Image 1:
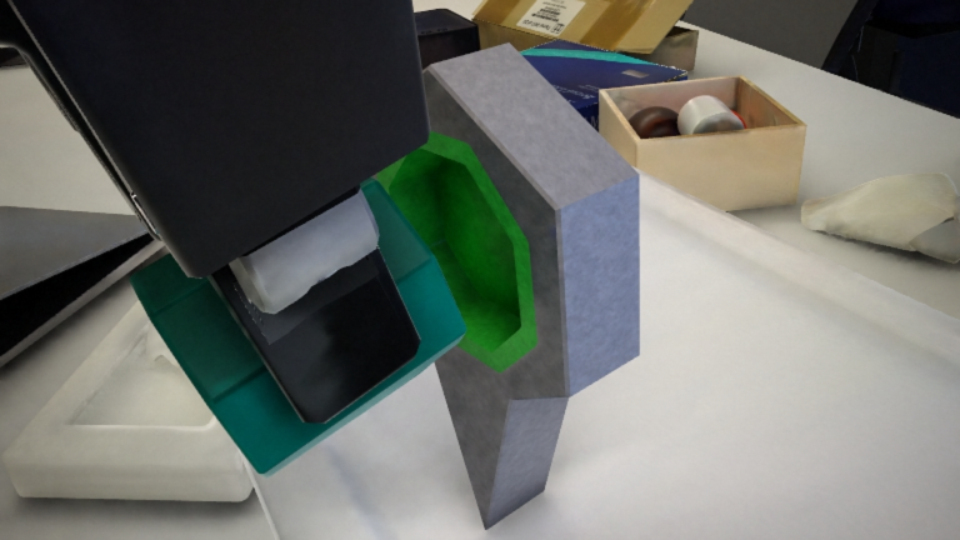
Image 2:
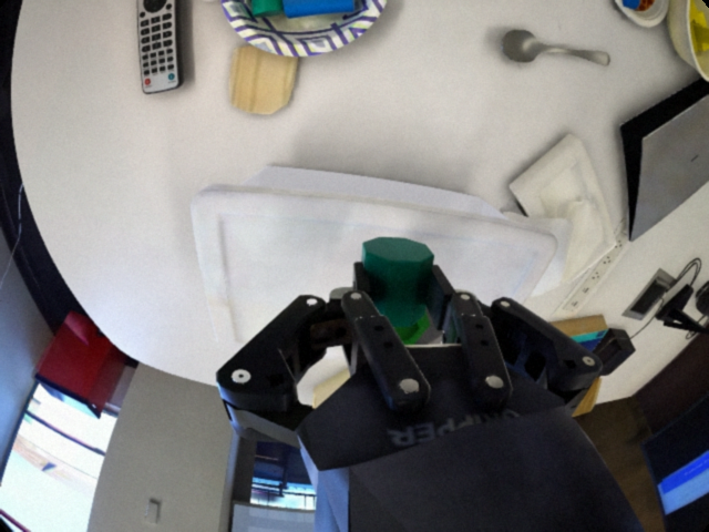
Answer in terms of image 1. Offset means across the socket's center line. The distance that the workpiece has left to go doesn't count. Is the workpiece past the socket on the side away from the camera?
No

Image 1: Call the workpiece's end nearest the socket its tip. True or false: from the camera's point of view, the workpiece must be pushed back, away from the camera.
True

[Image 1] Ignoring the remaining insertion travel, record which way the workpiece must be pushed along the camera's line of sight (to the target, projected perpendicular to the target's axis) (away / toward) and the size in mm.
Away, 3.6 mm

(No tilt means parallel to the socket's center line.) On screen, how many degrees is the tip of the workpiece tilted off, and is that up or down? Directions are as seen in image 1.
10°, up

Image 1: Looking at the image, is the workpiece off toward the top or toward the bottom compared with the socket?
It's off toward the top of the image.

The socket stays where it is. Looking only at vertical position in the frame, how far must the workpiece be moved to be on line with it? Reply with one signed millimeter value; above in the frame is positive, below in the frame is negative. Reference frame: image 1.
-3.5 mm

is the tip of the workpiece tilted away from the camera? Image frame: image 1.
no
